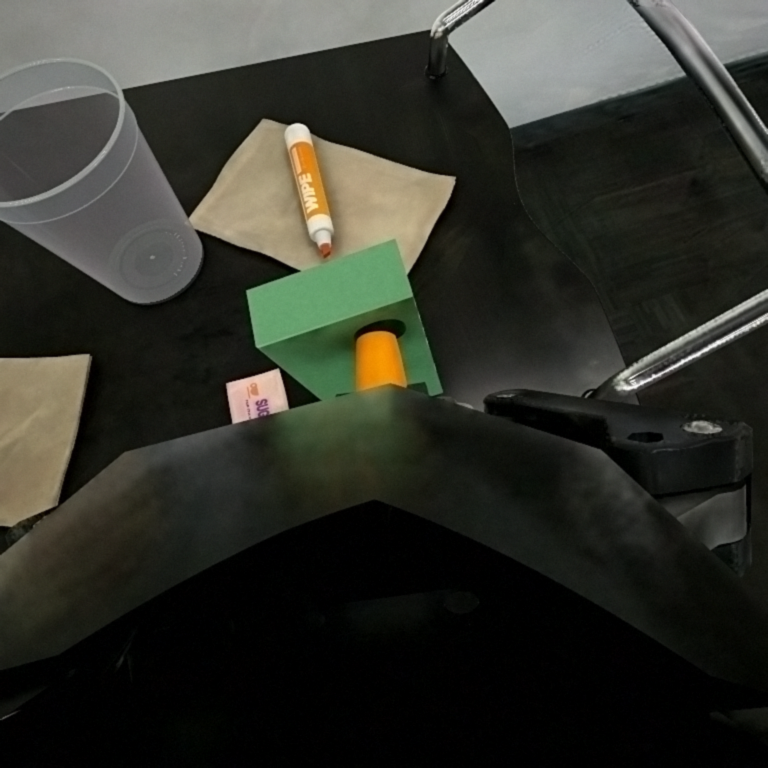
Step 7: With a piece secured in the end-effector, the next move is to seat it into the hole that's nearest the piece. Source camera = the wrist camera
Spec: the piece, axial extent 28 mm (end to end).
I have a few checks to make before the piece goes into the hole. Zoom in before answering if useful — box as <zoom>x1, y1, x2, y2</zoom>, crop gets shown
<zoom>300, 290, 420, 410</zoom>
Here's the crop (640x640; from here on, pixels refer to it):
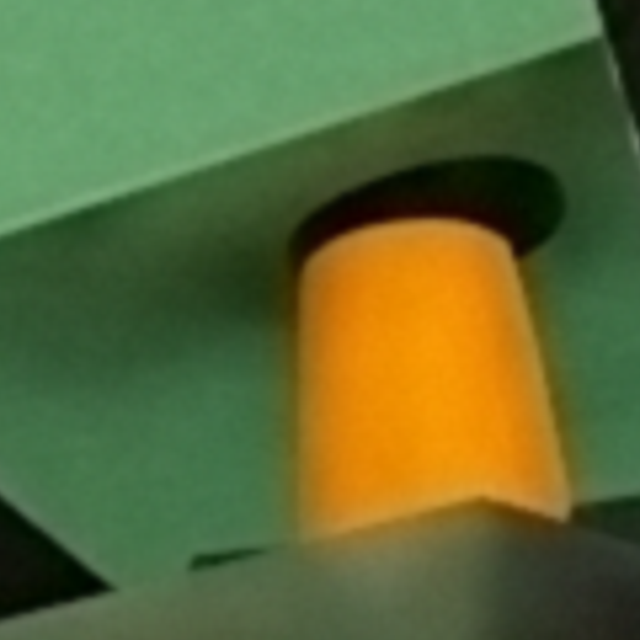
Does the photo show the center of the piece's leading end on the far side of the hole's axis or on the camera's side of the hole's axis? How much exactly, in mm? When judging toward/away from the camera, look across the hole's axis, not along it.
4 mm to the camera's side
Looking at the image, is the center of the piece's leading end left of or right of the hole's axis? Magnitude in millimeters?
2 mm left
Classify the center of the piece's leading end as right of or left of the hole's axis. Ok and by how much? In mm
2 mm left
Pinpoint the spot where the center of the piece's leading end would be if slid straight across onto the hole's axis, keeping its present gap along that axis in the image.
[438, 274]
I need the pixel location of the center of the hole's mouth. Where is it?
[427, 232]
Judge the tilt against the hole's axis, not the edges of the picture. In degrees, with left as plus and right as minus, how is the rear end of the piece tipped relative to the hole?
+8°
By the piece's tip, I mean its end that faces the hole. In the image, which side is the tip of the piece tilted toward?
Right
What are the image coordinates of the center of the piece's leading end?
[405, 260]
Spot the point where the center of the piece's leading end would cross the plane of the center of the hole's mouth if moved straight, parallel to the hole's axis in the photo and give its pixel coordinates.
[394, 218]
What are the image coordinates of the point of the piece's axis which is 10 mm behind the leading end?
[421, 392]
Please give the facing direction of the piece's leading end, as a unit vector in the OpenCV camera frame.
[-0.11, -0.95, 0.30]
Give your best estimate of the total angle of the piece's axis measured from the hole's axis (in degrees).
8
